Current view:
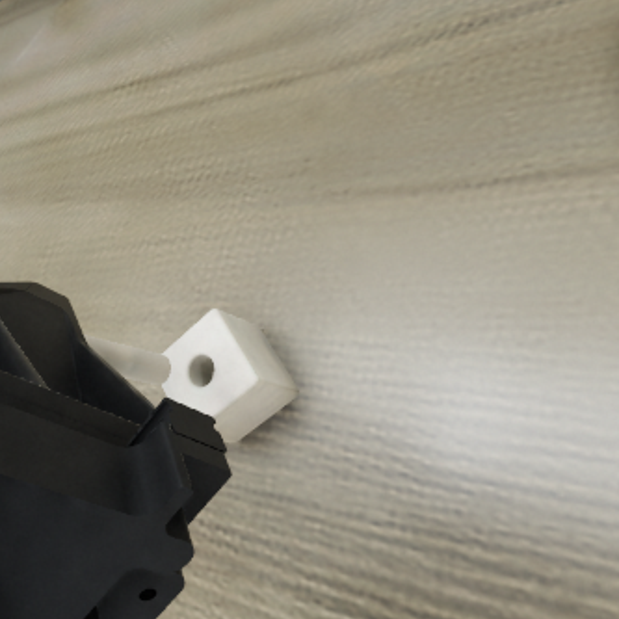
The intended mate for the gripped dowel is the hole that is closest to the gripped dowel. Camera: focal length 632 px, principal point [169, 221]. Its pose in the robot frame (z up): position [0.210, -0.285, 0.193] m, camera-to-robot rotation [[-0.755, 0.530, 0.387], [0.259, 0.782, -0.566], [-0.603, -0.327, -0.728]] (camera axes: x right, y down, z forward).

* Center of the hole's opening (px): [199, 370]
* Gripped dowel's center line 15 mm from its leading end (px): [122, 361]
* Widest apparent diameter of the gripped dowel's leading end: 31 px
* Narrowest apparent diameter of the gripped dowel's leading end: 20 px
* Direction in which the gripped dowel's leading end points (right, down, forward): [0.70, 0.32, 0.64]
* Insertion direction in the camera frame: [0.60, 0.33, 0.73]
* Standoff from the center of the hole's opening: 16 mm
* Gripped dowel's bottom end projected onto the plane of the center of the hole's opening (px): [191, 377]
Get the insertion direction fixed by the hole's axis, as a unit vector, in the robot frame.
[0.00, 0.00, -1.00]
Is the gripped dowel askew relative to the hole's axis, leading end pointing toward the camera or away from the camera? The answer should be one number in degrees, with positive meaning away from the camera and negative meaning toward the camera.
-8
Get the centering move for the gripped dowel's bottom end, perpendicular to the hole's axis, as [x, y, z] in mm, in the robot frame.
[-3.8, -0.7, 0.0]
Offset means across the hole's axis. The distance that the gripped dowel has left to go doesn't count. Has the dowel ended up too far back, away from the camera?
Yes
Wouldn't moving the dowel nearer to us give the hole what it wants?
Yes
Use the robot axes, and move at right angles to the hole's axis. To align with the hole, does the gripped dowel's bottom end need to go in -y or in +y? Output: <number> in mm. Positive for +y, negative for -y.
-1
